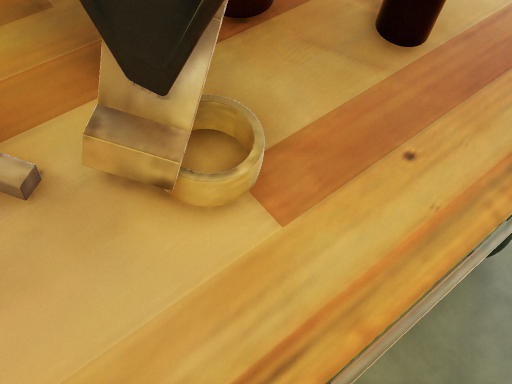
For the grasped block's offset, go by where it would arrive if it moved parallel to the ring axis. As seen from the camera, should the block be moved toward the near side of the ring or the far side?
far

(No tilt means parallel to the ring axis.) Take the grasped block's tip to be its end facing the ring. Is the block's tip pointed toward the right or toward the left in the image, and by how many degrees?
Toward the left, 10.6°

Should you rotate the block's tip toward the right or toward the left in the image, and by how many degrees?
Toward the right, 10.6°

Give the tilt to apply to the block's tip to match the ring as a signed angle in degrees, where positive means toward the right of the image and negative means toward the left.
+10.6°

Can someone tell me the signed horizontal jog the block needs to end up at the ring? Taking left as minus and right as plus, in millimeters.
+23.6 mm

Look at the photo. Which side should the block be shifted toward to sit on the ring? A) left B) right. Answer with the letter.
B

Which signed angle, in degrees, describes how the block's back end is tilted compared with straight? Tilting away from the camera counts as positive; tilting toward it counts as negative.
+2.8°

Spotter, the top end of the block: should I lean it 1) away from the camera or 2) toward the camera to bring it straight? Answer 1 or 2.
2
